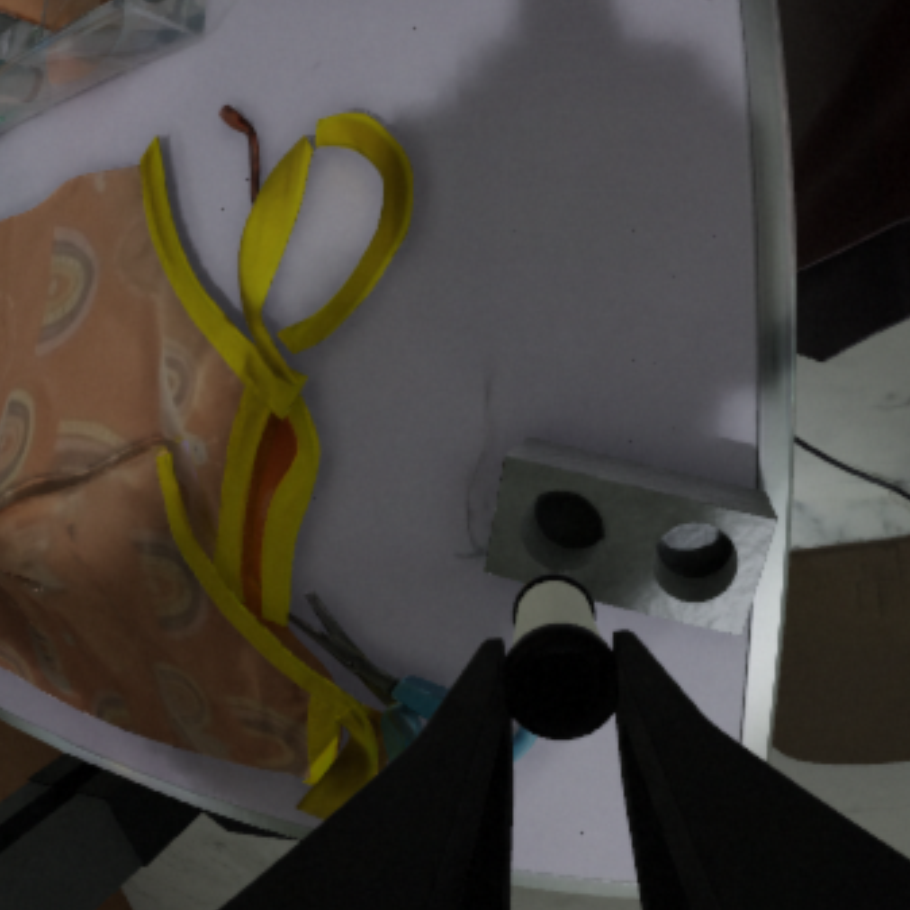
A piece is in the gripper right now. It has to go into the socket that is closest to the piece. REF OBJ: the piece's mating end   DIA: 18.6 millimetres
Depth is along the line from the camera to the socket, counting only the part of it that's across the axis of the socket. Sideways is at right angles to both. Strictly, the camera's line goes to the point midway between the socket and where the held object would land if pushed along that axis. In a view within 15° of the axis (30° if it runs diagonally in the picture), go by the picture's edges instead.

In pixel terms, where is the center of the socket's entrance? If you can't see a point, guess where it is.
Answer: (561, 531)

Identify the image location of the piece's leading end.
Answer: (553, 611)

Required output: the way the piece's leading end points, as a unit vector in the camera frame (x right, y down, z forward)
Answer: [0.01, 0.07, 1.00]

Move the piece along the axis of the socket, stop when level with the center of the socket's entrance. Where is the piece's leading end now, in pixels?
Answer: (574, 569)

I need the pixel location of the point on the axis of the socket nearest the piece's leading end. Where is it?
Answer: (538, 569)

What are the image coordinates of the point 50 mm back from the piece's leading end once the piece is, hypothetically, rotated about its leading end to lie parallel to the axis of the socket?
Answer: (494, 734)

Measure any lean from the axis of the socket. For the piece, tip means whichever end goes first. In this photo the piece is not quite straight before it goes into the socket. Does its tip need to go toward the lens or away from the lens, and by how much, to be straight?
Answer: Toward the lens, 16.2°

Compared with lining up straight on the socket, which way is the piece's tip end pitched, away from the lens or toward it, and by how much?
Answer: Away from the lens, 16.2°

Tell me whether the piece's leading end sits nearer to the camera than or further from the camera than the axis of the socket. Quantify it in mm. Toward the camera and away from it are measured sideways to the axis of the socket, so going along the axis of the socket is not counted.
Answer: Further, 7.9 mm

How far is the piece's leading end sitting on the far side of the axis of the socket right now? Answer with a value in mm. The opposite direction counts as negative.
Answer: 7.9

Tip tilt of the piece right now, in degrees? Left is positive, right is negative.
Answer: +4.1°

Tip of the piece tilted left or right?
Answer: Left
